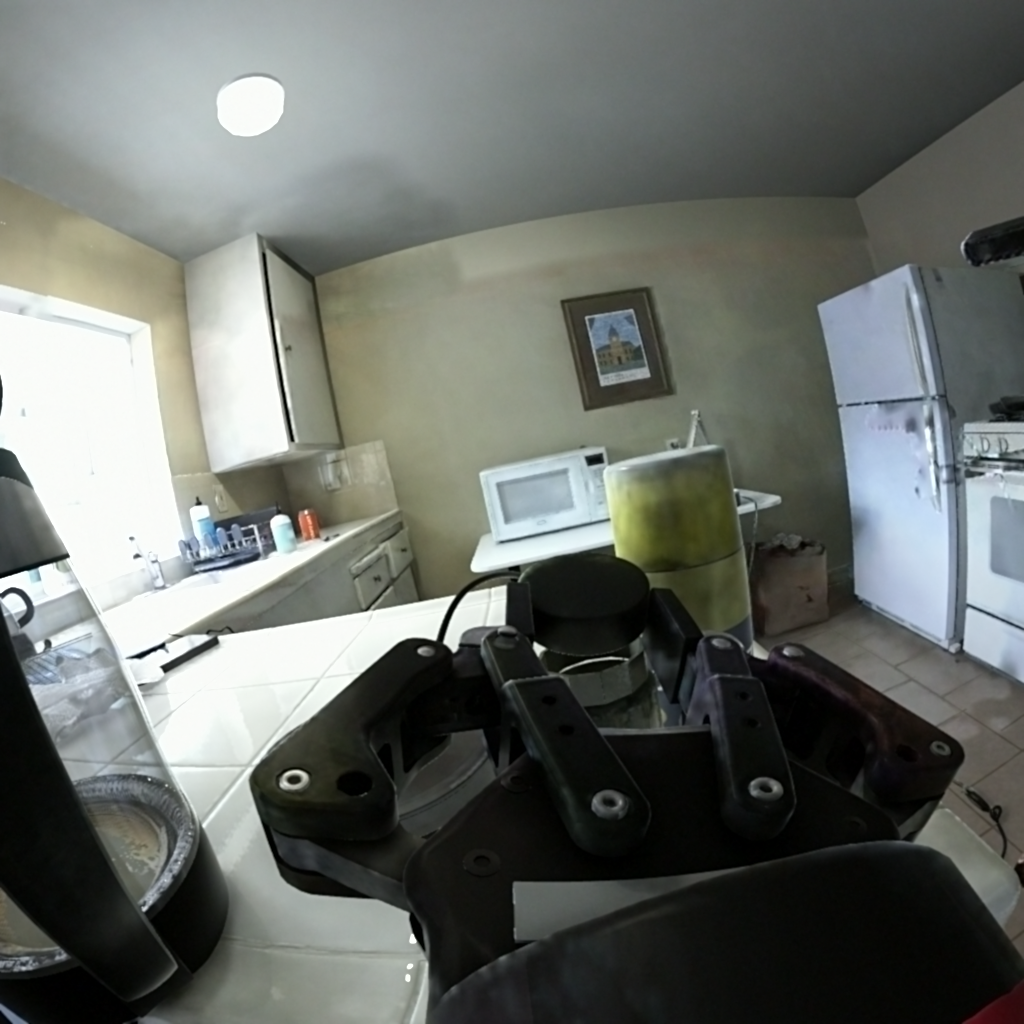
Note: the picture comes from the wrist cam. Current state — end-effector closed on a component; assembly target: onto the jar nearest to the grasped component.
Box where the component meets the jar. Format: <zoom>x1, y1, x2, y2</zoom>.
<zoom>490, 520, 680, 710</zoom>
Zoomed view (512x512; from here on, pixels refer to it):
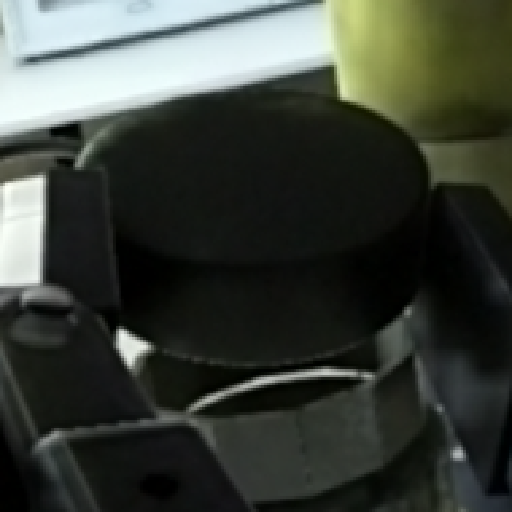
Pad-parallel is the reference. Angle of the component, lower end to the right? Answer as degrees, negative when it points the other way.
8
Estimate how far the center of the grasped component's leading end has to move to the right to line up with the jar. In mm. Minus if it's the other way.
0.0
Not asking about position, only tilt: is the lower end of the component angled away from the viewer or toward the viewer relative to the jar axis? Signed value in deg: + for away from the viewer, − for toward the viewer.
16
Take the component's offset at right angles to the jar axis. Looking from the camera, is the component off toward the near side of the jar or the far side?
Far side
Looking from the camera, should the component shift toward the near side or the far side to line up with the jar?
Near side
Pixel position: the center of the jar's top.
[270, 353]
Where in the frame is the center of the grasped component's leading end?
[252, 262]
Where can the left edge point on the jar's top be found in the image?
[123, 381]
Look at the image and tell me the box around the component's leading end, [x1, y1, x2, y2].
[80, 174, 425, 368]
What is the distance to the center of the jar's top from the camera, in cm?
18.3 cm
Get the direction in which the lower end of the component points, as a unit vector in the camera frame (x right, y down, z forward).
[0.08, 0.92, 0.39]
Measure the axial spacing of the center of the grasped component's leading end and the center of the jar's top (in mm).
12.1 mm
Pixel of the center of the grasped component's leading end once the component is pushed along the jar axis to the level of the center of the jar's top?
[269, 346]
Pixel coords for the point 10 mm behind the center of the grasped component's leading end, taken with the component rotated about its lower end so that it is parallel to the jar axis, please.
[238, 188]
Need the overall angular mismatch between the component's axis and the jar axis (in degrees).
18 degrees
